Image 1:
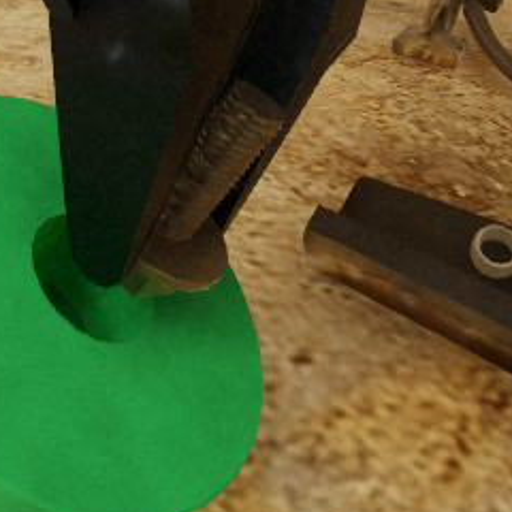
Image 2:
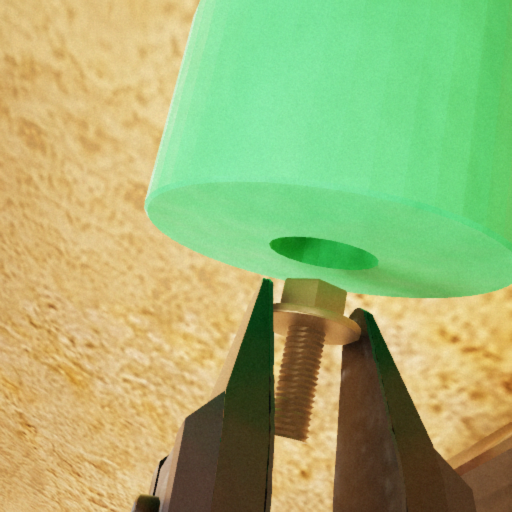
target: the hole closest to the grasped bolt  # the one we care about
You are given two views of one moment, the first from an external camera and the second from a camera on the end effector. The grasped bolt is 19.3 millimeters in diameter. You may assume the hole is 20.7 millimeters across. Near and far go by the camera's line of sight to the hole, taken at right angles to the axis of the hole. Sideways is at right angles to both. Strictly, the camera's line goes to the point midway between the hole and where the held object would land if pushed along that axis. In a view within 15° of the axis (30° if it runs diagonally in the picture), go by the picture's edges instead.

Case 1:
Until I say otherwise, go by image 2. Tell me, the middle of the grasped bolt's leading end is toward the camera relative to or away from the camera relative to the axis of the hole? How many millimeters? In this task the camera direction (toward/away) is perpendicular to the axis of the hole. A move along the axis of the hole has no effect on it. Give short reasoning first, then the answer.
Image 2: leading end at (314,289), hole at (323,254)
Image 1: leading end at (133,261), hole at (96,276)
Let g be the gap along the axis, d the offset away from image 2's camera, and s the offset to the right in image 2
s ≈ -0.5 mm
In image 2 it looks 6.8 mm out along the axis: 0.97 g + 0.25 d = 6.8
In image 1 it looks 1.7 mm across the axis (down is positive): 1.0 d - 0.08 s = 1.7
Solving: g = 6.6 mm, d = 1.7 mm
Final answer: 1.7 mm away
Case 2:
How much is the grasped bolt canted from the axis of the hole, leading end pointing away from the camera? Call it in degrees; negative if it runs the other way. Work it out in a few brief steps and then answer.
If it were straight, the grasped bolt would be seen about 79° from end-on
It's seen about 71° from end-on
Its rear end leans 79 - 71 = 8° toward the camera, so its leading end points away from the camera
Final answer: +8
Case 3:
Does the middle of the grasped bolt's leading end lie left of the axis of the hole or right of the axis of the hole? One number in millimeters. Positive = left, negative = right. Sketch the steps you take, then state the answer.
Leading end at (314,289), hole at (323,254)
Gap along the axis ≈ 6.6 mm
Pushed straight in, it lands at (320,256)
Its miss has a component of 2.7 px left
Scale that way ≈ 5.28 px/mm
Offset = 2.7 / 5.28 = 0.5 mm
Final answer: +0.5
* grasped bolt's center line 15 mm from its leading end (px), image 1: (197,181)
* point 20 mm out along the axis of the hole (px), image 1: (194,190)
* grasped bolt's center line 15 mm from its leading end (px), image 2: (300,366)
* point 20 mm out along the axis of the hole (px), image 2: (304,359)
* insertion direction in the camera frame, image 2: [0.20, -0.95, 0.22]
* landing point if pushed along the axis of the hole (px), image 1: (103,286)
